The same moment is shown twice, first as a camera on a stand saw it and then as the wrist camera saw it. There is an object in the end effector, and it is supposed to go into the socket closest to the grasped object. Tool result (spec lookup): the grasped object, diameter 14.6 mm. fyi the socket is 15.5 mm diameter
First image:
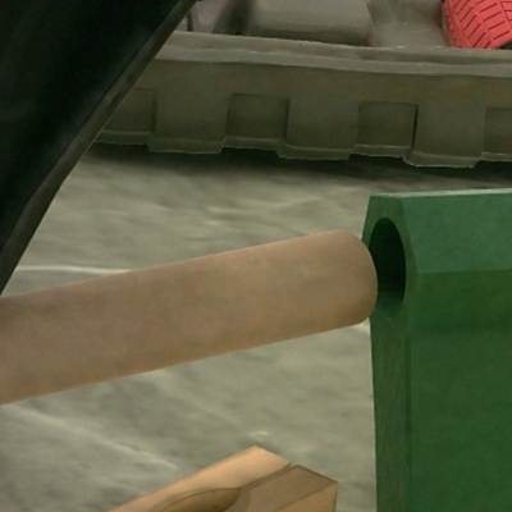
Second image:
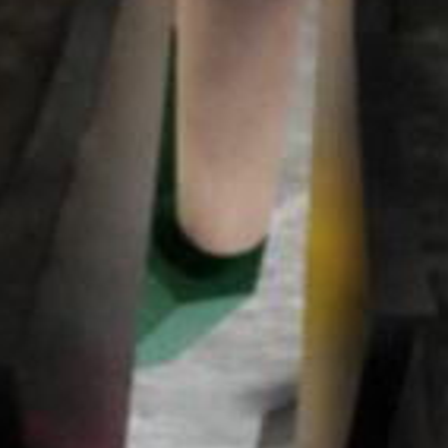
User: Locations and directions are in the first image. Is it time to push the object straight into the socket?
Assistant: Not yet. Tilt the object's tail end 7° toward the top of the picture and 17° away from the viewer, pivoting on its leading end. Shift the object 1.0 mm toward the top of the picture and 2.7 mm toward the viewer. Then guide it straight in.
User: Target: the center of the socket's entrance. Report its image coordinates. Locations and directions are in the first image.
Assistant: (386, 268)
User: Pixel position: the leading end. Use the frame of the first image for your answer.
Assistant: (346, 277)
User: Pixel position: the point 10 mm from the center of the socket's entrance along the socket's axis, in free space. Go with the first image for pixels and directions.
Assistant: (324, 271)
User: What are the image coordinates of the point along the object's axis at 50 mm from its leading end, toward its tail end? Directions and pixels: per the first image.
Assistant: (71, 336)
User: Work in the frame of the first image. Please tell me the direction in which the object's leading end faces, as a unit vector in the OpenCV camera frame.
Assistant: [0.74, -0.17, 0.64]
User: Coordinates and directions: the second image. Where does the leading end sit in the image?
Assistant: (225, 211)
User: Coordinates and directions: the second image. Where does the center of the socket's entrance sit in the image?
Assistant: (199, 233)
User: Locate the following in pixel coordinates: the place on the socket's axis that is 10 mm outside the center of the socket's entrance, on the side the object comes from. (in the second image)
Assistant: (222, 210)
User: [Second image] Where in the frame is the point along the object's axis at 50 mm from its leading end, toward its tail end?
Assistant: (240, 34)
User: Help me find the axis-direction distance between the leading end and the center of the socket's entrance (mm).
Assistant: 5.4 mm
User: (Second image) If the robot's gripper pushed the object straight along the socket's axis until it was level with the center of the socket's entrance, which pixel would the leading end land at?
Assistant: (213, 224)
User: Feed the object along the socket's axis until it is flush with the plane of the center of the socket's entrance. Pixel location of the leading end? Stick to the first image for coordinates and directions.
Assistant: (380, 275)
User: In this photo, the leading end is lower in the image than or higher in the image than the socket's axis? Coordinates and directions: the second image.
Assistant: Higher
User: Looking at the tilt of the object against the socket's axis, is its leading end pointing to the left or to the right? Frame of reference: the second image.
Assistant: Right
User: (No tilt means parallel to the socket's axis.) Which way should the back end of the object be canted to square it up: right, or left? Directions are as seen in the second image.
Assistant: It should be canted right.
